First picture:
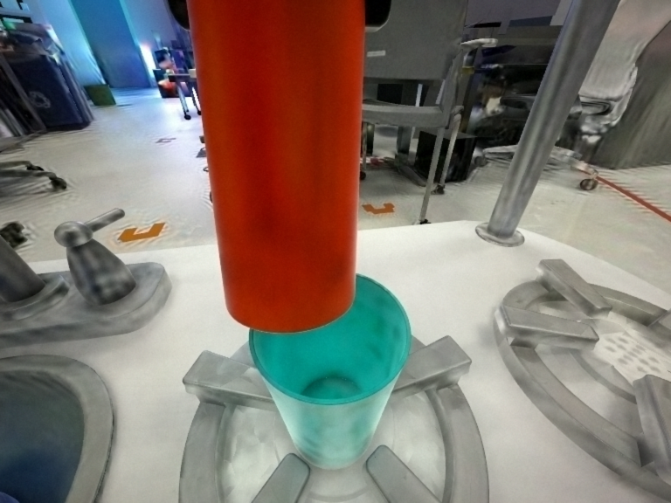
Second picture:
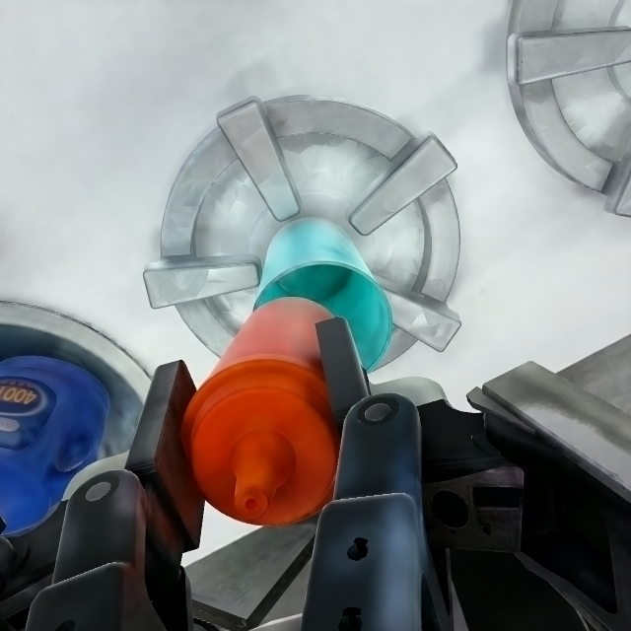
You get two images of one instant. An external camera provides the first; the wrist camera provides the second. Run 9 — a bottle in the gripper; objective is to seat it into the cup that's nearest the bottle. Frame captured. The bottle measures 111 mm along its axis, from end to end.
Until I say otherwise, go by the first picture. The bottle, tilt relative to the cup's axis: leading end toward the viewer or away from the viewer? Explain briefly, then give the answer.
If it were straight, the bottle would be seen about 45° from end-on
It's seen about 60° from end-on
Its back end leans 60 - 45 = 15° away from the viewer, so its leading end points toward the viewer
So: toward

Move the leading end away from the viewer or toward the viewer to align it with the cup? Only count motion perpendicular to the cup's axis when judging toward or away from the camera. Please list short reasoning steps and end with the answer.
The first picture: leading end at (292, 295), cup at (330, 320)
The second picture: leading end at (292, 349), cup at (322, 328)
Let g be the gap along the axis, d the offset away from the first picture's camera, and s the offset to the right in the first picture
s ≈ -10.6 mm
In the first picture it looks 7.2 mm out along the axis: 0.63 g + 0.77 d + 0.08 s = 7.2
In the second picture it looks 5.4 mm out along the axis: 0.44 g - 0.85 d - 0.29 s = 5.4
Solving: g = 9.9 mm, d = 2.4 mm
So: toward

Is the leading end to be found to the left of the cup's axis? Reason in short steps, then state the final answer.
Leading end at (292, 295), cup at (330, 320)
Gap along the axis ≈ 9.7 mm
Pushed straight in, it lands at (295, 318)
Its miss has a component of 34.5 px to the left
Scale that way ≈ 3.25 px/mm
Offset = 34.5 / 3.25 = 10.6 mm
So: yes

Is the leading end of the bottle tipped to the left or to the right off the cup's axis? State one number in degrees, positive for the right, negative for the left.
-3
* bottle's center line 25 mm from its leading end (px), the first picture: (288, 210)
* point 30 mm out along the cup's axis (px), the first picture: (329, 239)
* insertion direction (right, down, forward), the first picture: [0.00, 0.81, 0.59]
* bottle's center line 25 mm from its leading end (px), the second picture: (287, 370)
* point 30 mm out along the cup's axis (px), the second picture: (329, 371)
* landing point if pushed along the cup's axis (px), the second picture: (291, 336)

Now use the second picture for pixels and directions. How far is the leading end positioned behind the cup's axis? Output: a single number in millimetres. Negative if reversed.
1.8

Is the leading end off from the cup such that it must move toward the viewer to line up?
yes
